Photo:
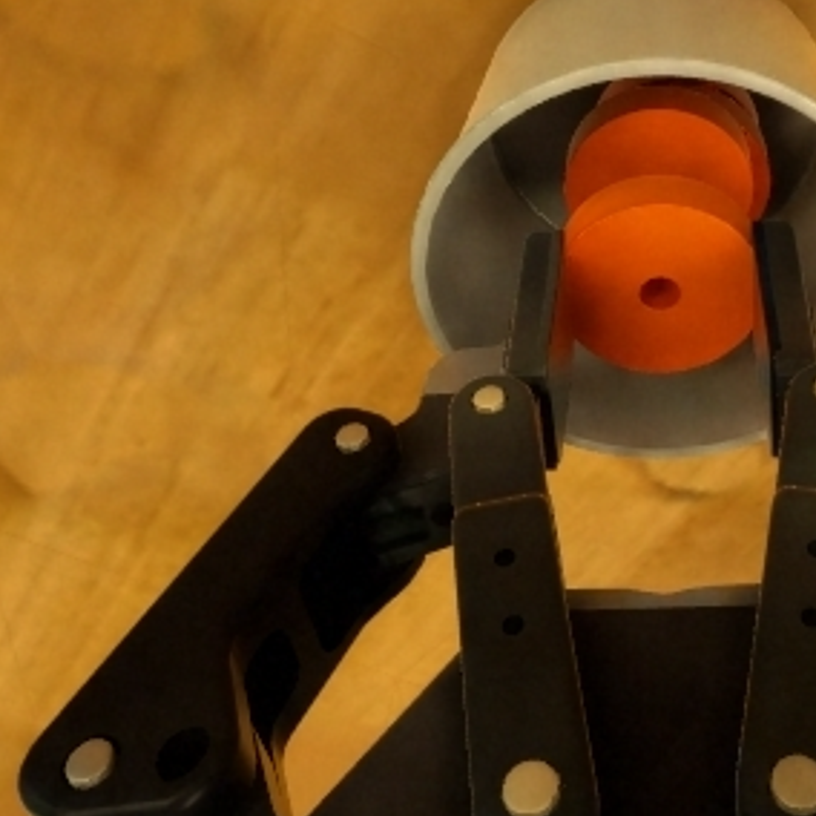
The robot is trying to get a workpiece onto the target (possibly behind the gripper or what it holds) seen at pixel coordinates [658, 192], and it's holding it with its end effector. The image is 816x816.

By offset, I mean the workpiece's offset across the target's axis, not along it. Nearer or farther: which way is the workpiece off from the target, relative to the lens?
Farther
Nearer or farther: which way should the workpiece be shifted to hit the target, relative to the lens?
Nearer
